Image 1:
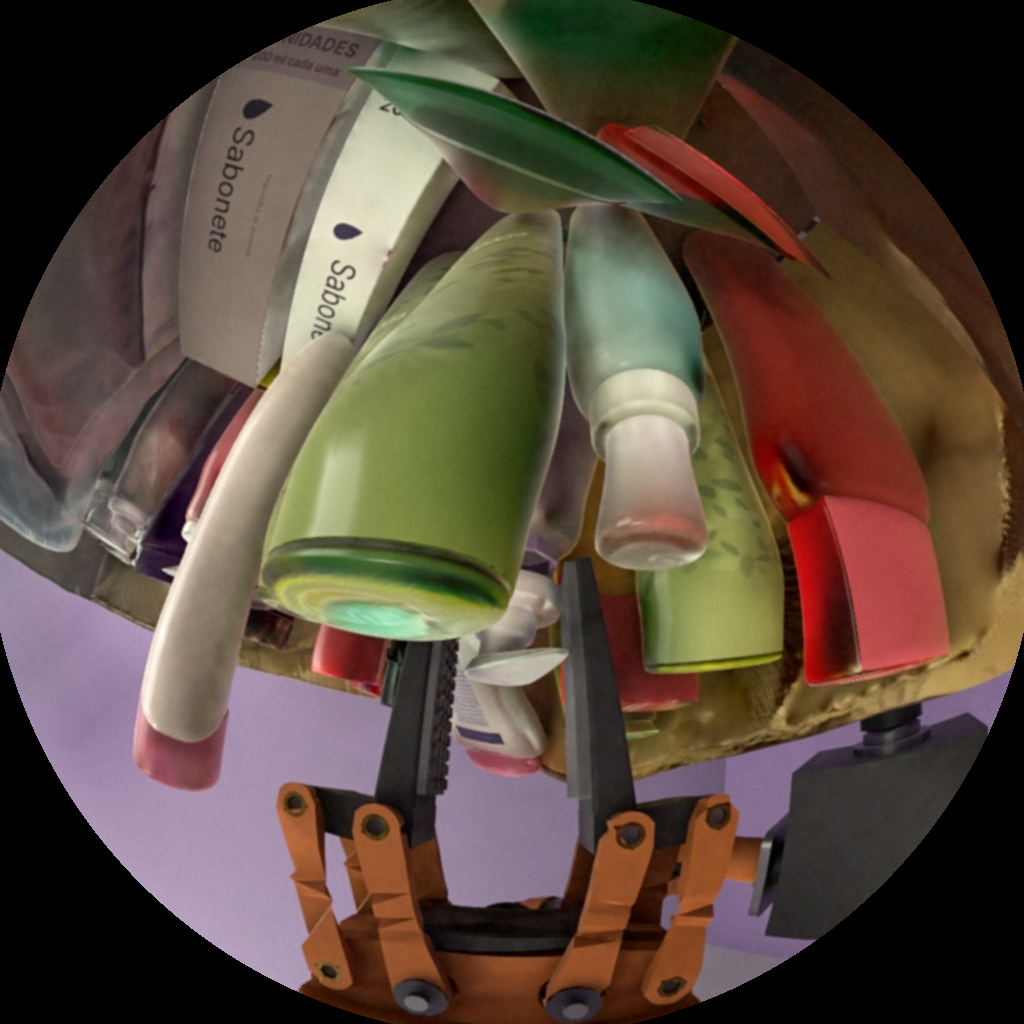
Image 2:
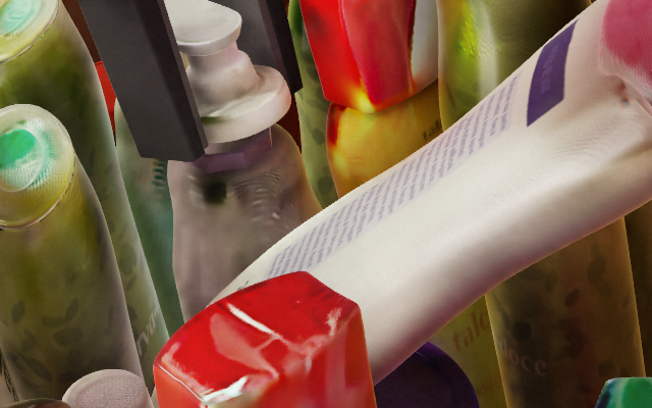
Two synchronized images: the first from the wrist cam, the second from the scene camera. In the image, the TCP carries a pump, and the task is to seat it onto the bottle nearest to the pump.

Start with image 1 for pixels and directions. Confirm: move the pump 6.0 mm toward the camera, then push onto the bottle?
No. Tilt the pump's back end 8.5 deg away from the camera, pivoting on its leading end. Then make that move, and slide it straight on.

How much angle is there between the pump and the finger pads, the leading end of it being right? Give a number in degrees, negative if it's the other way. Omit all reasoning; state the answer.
4.2
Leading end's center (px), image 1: [513, 591]
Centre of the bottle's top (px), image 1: [515, 564]
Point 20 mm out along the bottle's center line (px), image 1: [508, 628]
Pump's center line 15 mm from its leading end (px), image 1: [508, 636]
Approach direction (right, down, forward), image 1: [0.10, -0.85, 0.52]
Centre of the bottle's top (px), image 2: [223, 129]
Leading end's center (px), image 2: [236, 115]
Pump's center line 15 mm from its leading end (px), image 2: [220, 66]
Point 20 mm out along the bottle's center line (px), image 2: [211, 67]
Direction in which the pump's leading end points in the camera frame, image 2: [0.24, 0.84, 0.49]
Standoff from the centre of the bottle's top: 6.6 mm
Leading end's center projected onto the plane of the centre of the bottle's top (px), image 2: [240, 135]
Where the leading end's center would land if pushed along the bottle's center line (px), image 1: [515, 571]

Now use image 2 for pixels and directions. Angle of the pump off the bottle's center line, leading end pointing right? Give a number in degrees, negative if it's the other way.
5.6

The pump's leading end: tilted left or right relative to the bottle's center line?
Right
